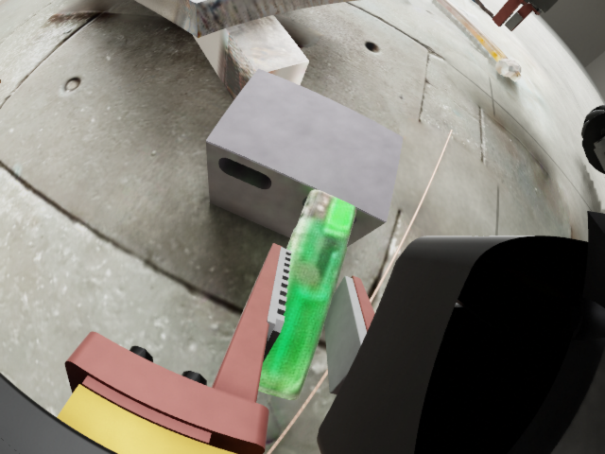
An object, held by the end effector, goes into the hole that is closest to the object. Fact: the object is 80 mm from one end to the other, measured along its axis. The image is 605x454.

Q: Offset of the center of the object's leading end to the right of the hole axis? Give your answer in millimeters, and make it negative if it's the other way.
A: +0.1
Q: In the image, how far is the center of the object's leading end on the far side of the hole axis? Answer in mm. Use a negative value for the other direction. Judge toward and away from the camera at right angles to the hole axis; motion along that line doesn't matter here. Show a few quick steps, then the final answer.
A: Leading end at (332, 202), hole at (329, 211)
Gap along the axis ≈ 0.2 mm
Pushed straight in, it lands at (332, 202)
Its miss has a component of 10.2 px to the near side
Scale that way ≈ 1.08 px/mm
Offset = 10.2 / 1.08 = 9.4 mm
=> -9.4
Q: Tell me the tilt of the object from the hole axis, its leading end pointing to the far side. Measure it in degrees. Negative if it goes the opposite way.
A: 0
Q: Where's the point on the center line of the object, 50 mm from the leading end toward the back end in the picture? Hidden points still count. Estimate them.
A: (294, 316)
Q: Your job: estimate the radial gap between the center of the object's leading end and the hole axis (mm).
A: 9.4 mm
